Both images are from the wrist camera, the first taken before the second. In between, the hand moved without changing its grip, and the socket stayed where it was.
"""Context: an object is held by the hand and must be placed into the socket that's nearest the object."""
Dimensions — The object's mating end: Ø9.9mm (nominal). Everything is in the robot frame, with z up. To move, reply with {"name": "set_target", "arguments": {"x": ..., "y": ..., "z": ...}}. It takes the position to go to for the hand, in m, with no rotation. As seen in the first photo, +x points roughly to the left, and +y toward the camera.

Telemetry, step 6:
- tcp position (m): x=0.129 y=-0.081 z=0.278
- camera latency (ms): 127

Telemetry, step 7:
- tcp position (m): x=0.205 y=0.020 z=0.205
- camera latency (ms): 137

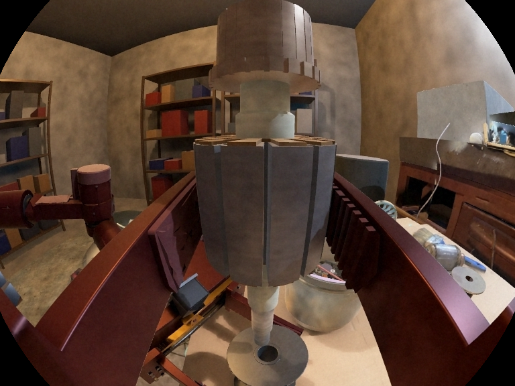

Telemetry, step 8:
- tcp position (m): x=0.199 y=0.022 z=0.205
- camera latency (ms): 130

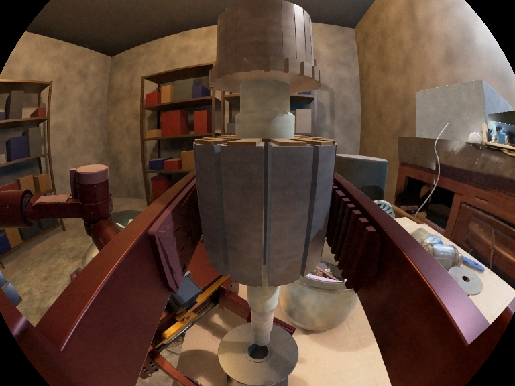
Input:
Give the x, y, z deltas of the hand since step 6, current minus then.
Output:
x=0.070 y=0.103 z=-0.073

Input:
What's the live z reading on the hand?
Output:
0.205
